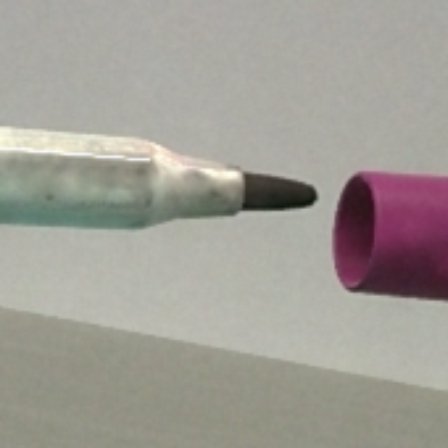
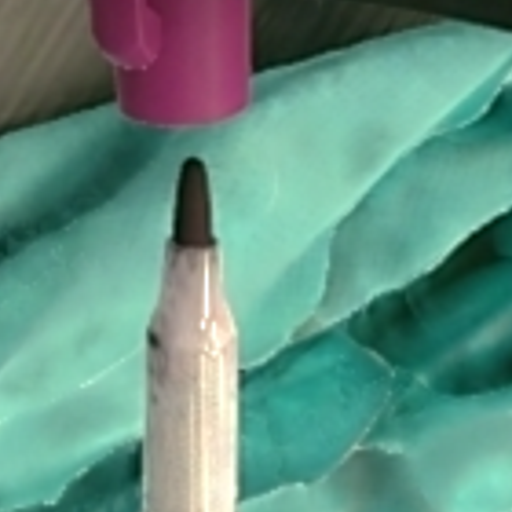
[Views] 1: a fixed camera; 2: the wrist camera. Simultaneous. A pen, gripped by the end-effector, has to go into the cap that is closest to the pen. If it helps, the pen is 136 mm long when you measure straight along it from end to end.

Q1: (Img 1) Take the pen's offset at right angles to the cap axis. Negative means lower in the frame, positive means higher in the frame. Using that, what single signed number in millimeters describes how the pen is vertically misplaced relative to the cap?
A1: +2.8 mm
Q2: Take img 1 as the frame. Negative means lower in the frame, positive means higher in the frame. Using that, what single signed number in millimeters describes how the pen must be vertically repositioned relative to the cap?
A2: -2.8 mm
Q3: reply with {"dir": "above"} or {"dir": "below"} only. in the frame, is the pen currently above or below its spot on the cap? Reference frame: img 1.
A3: {"dir": "above"}
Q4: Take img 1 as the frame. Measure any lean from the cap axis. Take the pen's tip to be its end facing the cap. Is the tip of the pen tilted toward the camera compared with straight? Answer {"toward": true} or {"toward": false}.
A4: {"toward": true}
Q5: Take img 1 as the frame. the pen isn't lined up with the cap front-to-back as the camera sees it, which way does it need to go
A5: forward, toward the camera
